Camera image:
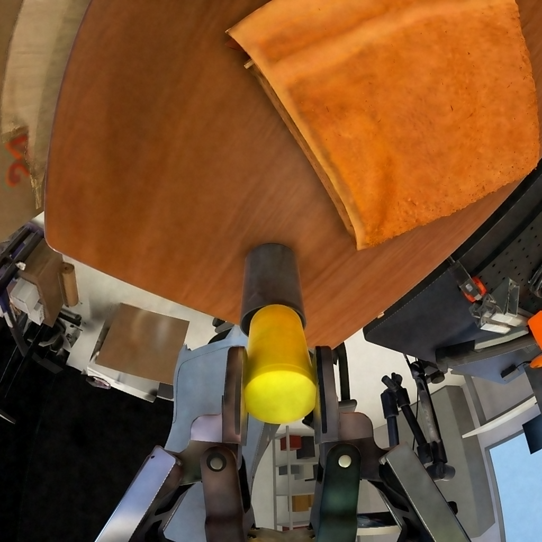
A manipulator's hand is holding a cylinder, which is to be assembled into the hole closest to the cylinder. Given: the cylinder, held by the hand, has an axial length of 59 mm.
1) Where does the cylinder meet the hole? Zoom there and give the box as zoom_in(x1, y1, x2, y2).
zoom_in(110, 200, 400, 490)
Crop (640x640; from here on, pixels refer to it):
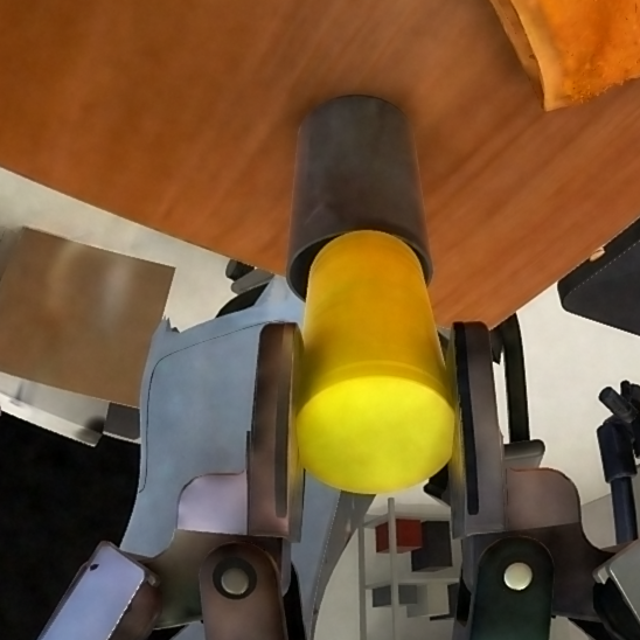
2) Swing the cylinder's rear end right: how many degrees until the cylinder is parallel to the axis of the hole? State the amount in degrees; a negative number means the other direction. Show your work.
Leading end at [366, 281]
50 mm back along its center line: [373, 407]
If it were straight, that would be at [371, 467]
The difference has a component of 2.5 px right
At about 5.0 px/mm, that's 2.5 / 5.0 = 0.5 mm
Its rear end leans asin(0.5 / 50) = 1° that way, so its leading end points left
Answer: -1
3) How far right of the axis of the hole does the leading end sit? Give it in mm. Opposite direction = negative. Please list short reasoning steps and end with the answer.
Leading end at [366, 281], hole at [359, 277]
Gap along the axis ≈ 14.3 mm
Pushed straight in, it lands at [364, 239]
Its miss has a component of 6.4 px right
Scale that way ≈ 3.5 px/mm
Offset = 6.4 / 3.5 = 1.8 mm
Answer: 1.8
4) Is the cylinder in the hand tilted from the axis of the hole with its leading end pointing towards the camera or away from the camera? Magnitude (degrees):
26° away
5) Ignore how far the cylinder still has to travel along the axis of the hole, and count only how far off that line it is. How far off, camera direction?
18.1 mm too close to the camera.
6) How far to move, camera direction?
18.1 mm away from the camera.
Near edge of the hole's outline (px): [357, 232]
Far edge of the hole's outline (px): [360, 314]
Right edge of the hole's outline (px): [429, 275]
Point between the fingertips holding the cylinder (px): [374, 343]
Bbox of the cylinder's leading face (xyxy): [309, 229, 422, 328]
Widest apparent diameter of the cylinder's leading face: 114 px
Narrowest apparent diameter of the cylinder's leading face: 99 px
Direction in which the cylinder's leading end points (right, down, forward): [-0.01, -0.29, 0.96]
